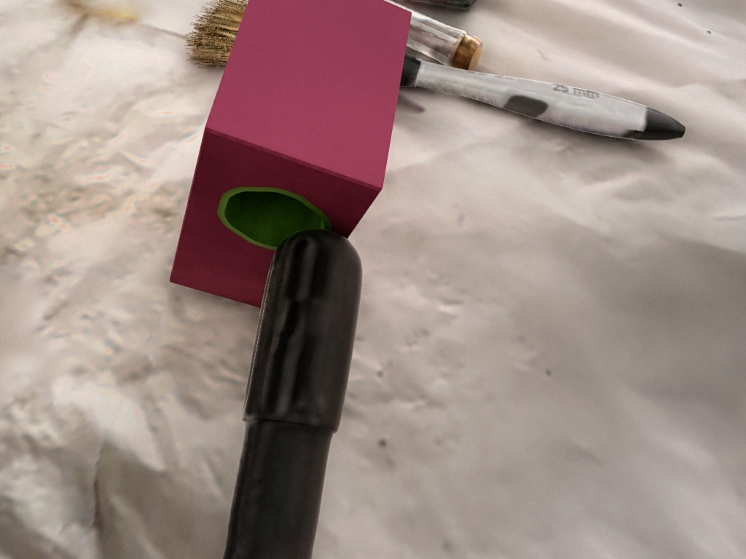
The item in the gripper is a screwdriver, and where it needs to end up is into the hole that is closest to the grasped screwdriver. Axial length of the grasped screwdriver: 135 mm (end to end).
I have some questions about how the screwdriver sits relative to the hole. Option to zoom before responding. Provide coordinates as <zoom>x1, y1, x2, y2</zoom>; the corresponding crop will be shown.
<zoom>80, 99, 540, 559</zoom>
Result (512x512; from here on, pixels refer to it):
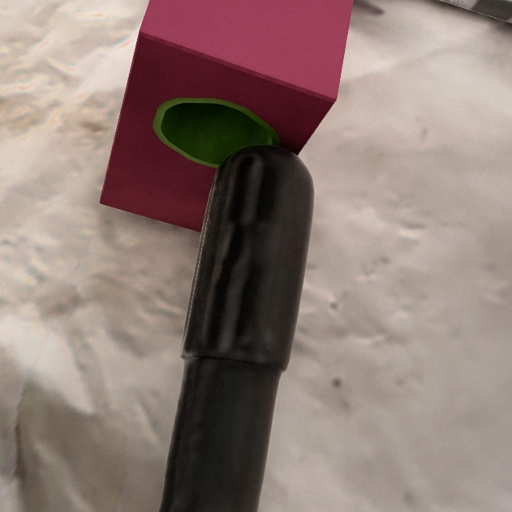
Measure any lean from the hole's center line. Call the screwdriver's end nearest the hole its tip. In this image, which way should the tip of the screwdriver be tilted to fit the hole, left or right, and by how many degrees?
Right, 3 degrees
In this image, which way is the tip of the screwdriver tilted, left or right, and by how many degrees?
Left, 3 degrees
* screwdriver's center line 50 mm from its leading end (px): (229, 410)
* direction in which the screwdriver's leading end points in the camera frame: [0.12, -0.94, 0.33]
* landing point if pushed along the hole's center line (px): (270, 146)
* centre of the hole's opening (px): (216, 135)
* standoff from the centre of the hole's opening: 1.4 mm
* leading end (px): (269, 152)
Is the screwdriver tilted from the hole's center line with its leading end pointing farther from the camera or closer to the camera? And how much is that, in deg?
closer, 9°
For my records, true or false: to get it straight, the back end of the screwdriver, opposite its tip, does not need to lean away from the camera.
True
